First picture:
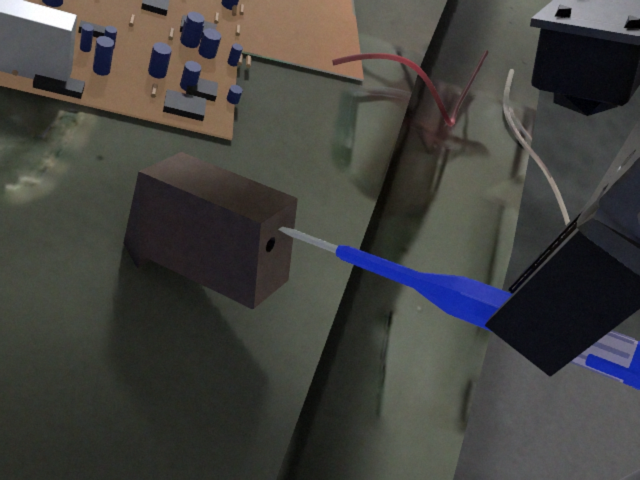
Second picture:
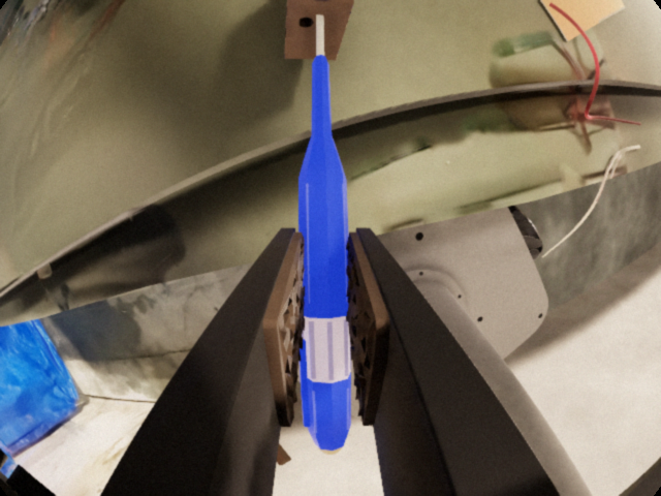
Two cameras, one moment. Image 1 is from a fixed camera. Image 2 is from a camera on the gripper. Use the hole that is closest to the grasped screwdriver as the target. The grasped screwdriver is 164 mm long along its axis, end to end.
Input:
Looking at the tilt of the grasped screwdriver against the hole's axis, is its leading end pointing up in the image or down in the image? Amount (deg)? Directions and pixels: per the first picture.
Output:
Down, 1.7°
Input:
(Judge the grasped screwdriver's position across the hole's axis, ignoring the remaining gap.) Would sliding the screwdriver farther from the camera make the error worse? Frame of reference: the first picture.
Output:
Yes
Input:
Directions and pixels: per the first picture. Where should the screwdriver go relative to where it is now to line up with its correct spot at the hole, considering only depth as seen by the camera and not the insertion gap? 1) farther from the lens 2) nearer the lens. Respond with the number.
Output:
2
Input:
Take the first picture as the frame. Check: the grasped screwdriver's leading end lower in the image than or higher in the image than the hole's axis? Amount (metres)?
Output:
Higher, 0.008 m
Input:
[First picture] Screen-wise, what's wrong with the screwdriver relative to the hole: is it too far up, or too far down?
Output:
It's too far up on the screen.
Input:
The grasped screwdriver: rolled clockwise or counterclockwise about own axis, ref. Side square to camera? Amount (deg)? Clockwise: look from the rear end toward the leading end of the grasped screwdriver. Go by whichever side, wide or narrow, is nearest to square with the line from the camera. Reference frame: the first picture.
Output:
Hard to tell from this view: somewhere between 18.0° counterclockwise and 49.0° counterclockwise. A closer look or another angle would help.
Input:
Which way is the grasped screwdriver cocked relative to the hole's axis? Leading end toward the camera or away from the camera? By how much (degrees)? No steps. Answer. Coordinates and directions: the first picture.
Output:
Away, 2.4°
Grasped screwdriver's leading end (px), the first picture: x=280, y=228
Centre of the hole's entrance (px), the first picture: x=270, y=244
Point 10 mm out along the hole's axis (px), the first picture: x=291, y=254
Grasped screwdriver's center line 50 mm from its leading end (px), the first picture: x=392, y=270
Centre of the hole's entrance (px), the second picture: x=305, y=22
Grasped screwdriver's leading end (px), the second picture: x=319, y=14
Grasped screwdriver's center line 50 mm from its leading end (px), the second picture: x=321, y=108
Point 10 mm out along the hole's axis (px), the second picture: x=305, y=37
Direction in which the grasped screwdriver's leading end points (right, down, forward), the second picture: [-0.03, -1.00, 0.06]
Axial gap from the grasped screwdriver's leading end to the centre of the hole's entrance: 0.000 m
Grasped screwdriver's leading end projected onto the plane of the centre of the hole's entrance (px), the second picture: x=319, y=14
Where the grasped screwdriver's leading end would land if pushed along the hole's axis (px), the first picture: x=279, y=227
